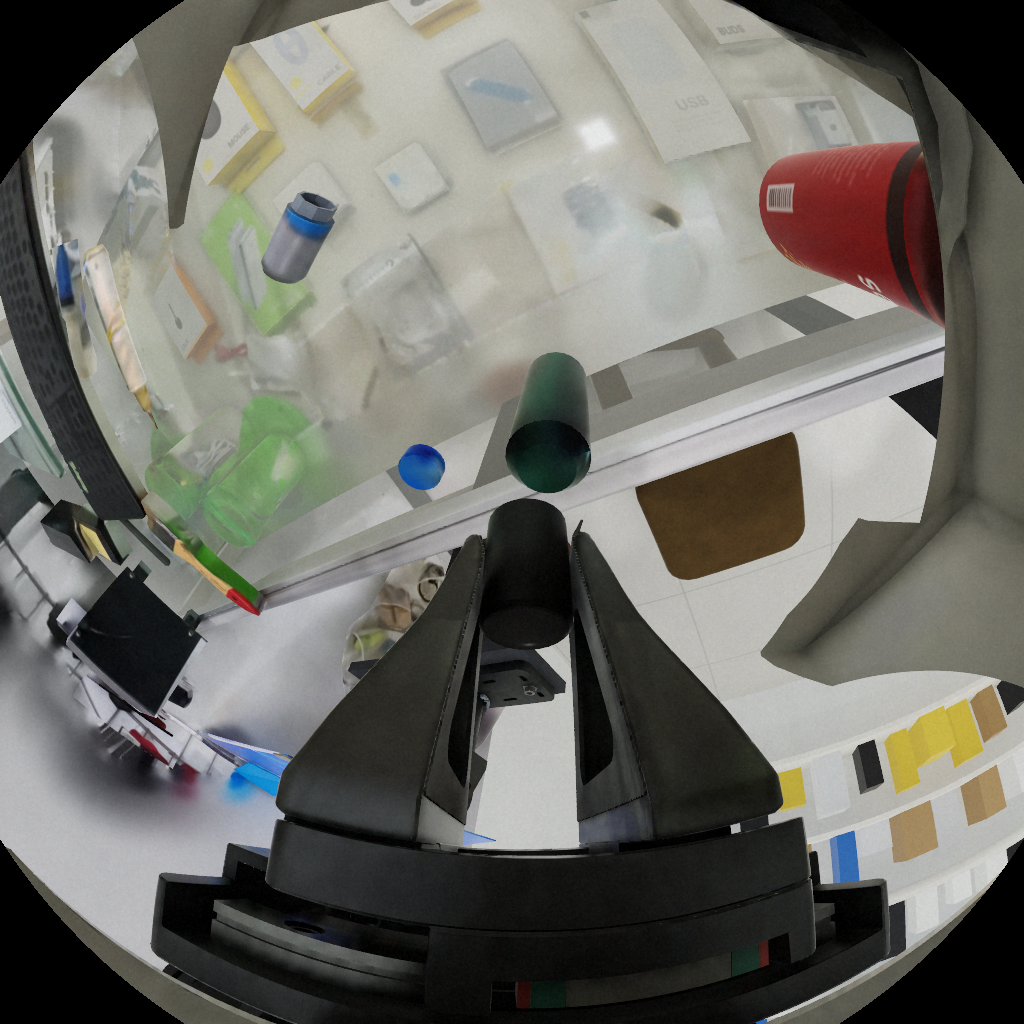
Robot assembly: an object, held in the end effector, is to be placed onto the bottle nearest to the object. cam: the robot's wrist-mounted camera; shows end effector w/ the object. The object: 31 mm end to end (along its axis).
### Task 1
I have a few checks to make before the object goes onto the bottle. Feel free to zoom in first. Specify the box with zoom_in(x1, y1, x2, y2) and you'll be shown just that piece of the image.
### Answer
zoom_in(340, 330, 660, 650)
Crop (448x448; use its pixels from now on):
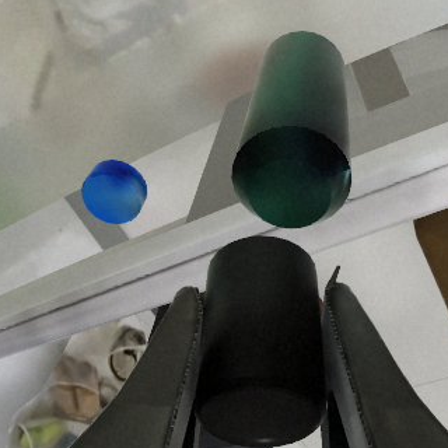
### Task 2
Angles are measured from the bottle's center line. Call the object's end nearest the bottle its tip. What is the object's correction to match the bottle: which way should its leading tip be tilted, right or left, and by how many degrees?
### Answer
Right, 5.8 degrees
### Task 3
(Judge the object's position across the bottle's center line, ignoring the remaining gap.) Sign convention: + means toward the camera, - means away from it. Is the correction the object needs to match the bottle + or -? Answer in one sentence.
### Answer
The correction is +.
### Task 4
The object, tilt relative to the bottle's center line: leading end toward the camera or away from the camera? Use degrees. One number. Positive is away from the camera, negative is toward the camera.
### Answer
-2.9
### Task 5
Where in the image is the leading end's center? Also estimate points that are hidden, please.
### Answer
(262, 276)
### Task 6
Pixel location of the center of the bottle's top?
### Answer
(289, 195)
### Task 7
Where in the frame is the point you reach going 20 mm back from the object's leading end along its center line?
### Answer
(261, 361)
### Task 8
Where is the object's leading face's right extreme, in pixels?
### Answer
(316, 280)
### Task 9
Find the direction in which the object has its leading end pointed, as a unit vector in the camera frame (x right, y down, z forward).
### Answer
[0.03, -0.68, 0.73]
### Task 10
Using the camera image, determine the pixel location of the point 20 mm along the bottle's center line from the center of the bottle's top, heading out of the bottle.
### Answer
(283, 251)
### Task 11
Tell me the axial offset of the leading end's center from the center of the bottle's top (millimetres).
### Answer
27.6 mm
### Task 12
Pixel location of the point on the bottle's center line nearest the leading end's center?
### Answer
(280, 276)
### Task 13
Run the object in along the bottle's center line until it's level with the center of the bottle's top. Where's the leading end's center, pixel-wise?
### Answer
(274, 196)
